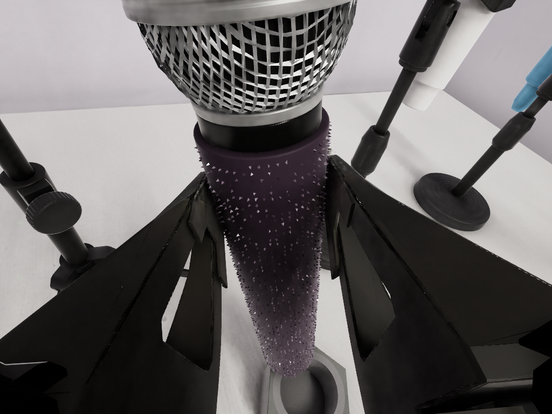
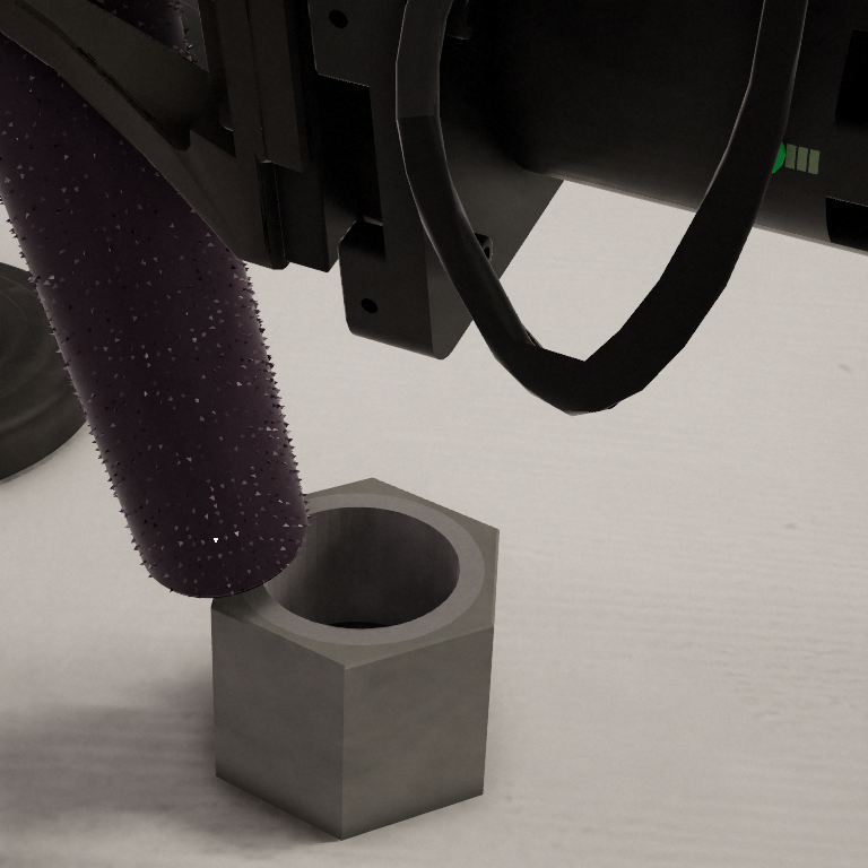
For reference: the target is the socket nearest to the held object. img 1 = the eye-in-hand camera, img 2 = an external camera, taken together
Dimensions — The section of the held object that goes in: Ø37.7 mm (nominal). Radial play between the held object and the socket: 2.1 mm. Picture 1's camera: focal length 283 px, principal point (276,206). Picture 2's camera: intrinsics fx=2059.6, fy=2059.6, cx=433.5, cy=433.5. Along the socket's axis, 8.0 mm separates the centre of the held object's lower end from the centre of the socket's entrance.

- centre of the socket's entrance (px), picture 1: (309,390)
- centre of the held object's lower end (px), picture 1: (288,350)
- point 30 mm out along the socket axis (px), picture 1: (321,381)
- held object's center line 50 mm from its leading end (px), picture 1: (285,320)
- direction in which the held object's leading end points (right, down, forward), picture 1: [0.08, 0.72, 0.69]
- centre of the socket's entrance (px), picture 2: (359,565)
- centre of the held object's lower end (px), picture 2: (225,537)
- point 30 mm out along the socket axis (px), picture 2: (361,445)
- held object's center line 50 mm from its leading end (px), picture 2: (167,355)
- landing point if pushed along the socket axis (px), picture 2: (226,568)
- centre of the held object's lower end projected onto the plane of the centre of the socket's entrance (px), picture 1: (286,353)
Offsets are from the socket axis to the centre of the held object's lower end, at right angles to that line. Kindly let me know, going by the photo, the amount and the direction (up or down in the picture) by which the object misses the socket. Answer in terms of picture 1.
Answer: Up, 22.8 mm
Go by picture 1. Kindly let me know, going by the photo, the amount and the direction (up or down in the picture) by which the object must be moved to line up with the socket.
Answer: Down, 22.8 mm
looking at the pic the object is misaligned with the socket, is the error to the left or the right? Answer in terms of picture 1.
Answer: to the left
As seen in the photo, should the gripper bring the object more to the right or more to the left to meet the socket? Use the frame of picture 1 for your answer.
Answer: It should bring it more to the right.
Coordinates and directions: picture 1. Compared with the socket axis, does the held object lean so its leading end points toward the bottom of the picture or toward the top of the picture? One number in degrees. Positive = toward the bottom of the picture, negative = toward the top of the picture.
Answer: +5
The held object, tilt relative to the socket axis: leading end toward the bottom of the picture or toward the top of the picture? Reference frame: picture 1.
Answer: down
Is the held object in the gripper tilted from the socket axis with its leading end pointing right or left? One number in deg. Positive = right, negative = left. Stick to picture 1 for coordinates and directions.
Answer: +14
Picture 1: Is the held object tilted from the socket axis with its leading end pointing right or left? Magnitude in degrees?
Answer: right, 14°
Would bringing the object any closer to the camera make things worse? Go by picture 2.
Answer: Yes
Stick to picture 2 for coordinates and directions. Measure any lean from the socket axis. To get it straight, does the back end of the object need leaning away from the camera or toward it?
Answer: Away from the camera
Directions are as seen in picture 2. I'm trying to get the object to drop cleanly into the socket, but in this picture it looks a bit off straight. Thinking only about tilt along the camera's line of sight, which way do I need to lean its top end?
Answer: Away from the camera
